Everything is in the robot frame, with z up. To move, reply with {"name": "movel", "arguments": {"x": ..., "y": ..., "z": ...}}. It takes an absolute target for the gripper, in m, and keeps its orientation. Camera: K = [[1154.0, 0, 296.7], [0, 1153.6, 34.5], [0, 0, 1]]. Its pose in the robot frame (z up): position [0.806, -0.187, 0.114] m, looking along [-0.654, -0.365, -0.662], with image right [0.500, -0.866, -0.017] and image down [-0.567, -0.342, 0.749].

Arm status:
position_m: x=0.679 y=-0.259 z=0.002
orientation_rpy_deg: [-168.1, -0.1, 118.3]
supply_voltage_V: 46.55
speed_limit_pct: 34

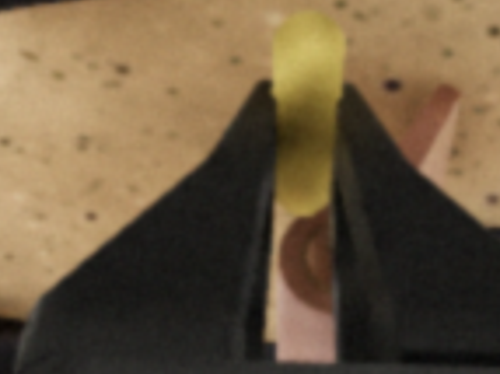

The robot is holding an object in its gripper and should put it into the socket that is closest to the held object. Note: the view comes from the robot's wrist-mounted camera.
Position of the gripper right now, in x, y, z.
x=0.679 y=-0.259 z=0.002
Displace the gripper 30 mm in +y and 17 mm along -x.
{"name": "movel", "arguments": {"x": 0.662, "y": -0.229, "z": 0.002}}
